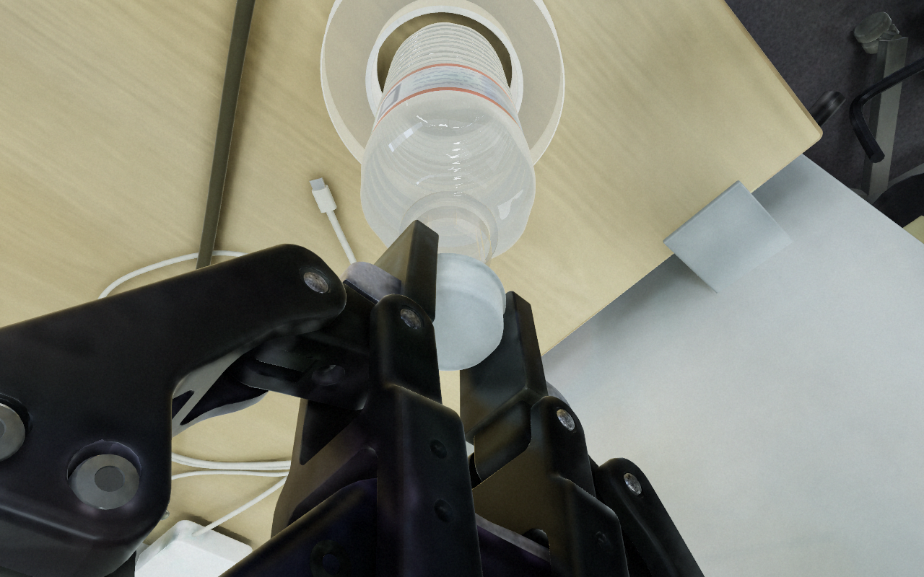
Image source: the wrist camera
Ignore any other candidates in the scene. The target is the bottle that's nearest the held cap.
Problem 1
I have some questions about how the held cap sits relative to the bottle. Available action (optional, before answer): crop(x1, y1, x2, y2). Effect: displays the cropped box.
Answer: crop(340, 120, 580, 360)
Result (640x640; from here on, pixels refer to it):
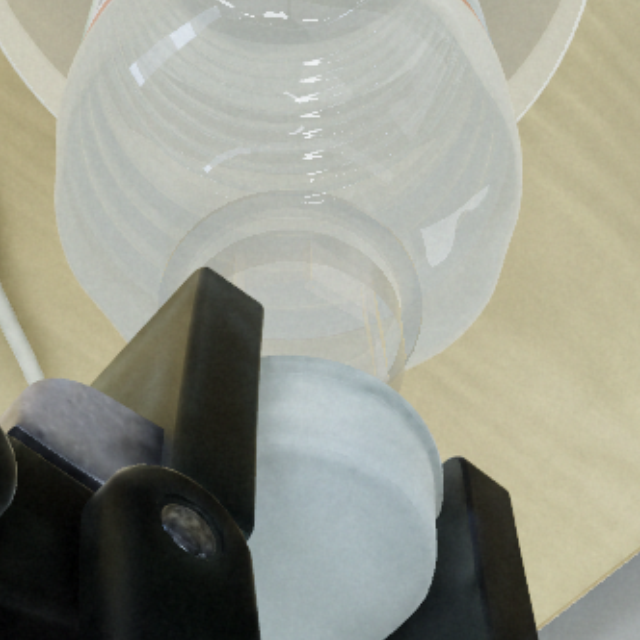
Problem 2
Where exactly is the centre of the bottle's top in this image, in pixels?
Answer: [291, 364]
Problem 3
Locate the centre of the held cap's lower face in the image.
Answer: [289, 483]
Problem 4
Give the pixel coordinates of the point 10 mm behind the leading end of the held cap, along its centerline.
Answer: [286, 550]
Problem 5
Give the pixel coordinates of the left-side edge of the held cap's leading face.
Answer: [136, 482]
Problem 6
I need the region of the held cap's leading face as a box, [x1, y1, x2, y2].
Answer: [135, 353, 442, 599]
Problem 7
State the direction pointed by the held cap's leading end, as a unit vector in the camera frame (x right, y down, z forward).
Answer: [0.01, -0.58, 0.82]
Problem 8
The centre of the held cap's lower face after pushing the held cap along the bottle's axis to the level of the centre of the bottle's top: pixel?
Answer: [287, 340]
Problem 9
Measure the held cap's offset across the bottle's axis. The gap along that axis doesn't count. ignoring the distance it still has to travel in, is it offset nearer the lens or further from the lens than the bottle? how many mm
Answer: nearer the lens, 3 mm
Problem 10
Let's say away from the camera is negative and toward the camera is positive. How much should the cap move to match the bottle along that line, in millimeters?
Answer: -3 mm
